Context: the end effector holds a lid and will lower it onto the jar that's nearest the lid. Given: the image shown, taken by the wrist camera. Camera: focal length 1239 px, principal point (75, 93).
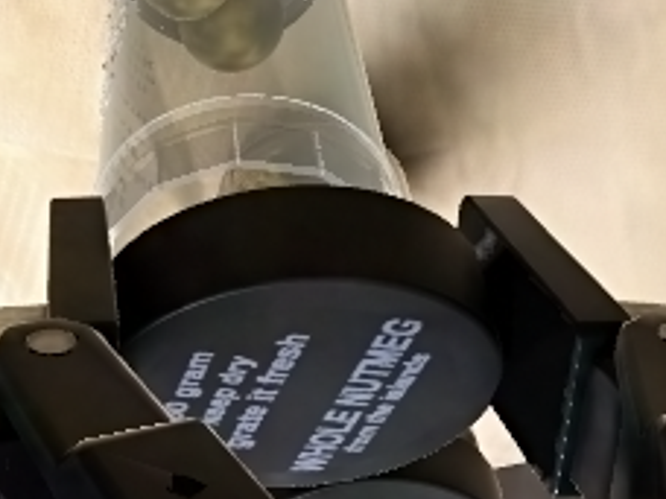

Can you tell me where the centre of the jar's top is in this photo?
(251, 283)
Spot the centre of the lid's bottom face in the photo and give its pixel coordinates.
(285, 305)
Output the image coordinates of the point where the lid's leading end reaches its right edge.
(485, 284)
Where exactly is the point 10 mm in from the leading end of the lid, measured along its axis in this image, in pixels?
(294, 373)
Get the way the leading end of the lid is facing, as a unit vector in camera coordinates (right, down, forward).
[0.00, -0.73, 0.69]
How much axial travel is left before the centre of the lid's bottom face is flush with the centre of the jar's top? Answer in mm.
12 mm
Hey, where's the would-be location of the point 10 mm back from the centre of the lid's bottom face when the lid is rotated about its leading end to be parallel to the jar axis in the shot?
(292, 362)
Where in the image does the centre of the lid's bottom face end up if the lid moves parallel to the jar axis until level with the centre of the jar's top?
(277, 245)
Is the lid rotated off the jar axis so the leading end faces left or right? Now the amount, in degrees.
Left, 1°
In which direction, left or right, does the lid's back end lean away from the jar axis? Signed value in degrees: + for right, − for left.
1
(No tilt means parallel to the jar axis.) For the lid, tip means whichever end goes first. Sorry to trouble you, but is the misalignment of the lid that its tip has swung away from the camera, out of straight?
No
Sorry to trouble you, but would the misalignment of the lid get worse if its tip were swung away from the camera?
No
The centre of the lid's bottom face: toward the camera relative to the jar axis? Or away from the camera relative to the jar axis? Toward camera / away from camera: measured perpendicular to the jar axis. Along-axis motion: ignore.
Toward
